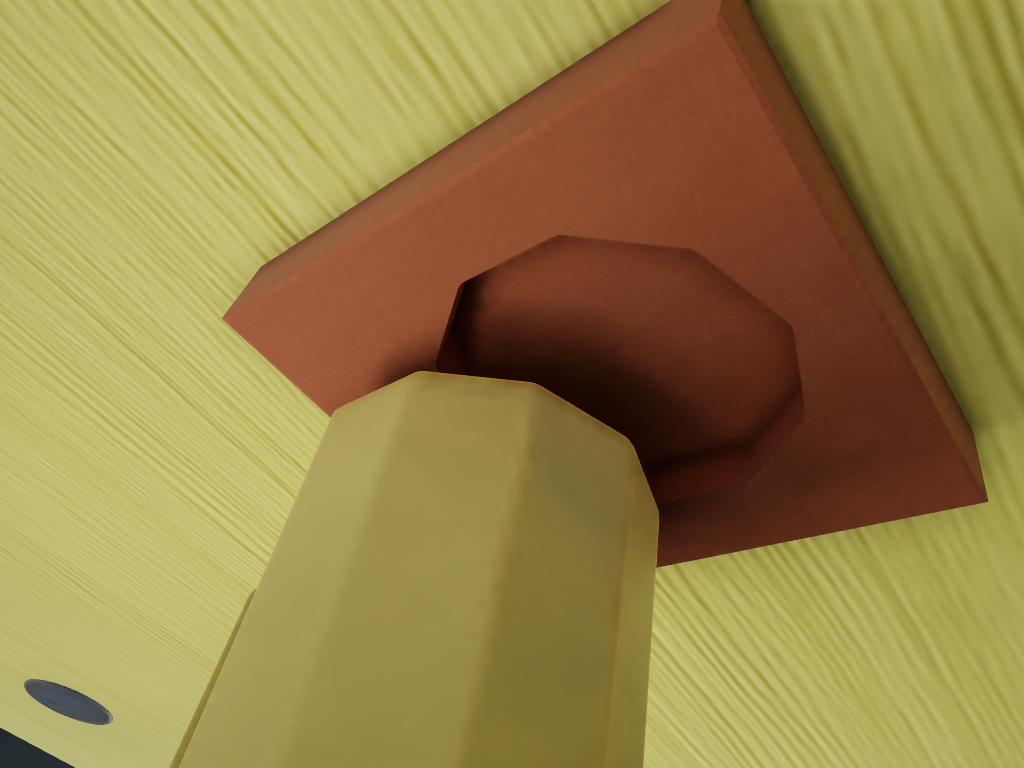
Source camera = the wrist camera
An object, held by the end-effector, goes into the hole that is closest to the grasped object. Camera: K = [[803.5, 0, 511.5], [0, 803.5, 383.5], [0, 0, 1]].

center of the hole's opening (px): [612, 389]
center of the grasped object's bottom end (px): [488, 481]
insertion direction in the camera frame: [0.23, -0.69, 0.69]
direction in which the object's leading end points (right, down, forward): [0.18, -0.72, 0.67]
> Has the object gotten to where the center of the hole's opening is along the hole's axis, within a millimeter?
no
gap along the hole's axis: 12.3 mm
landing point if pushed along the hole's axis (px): [501, 443]
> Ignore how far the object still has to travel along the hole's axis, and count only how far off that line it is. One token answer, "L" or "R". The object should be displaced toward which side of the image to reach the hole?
R
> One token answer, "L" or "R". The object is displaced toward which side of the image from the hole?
L
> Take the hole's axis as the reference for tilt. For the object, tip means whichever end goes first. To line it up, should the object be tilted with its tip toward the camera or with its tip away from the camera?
Tilt it 2° with its tip away from the camera.
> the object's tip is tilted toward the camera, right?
yes
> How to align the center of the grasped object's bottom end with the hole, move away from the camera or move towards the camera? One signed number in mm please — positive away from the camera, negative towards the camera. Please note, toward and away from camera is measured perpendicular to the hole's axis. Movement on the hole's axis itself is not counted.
-28.9
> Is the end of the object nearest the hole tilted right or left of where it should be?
left
